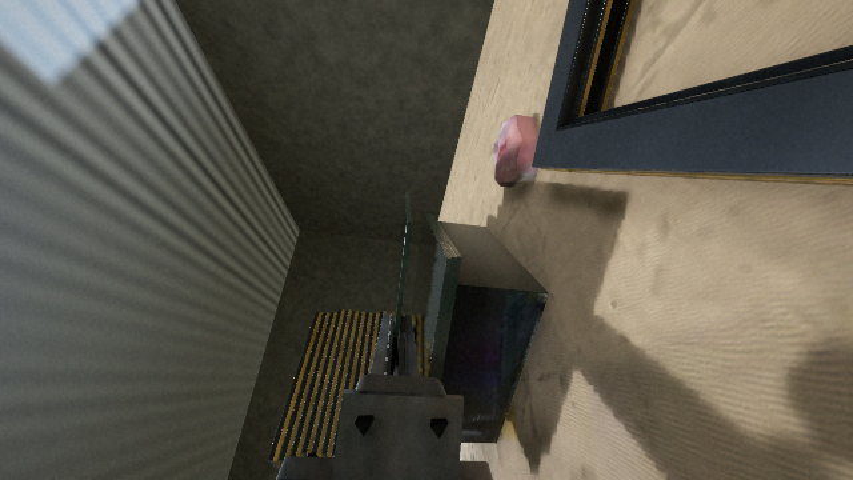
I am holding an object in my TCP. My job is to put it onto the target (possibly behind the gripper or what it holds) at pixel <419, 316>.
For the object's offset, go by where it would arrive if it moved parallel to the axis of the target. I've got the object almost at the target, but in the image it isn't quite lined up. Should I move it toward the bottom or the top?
bottom
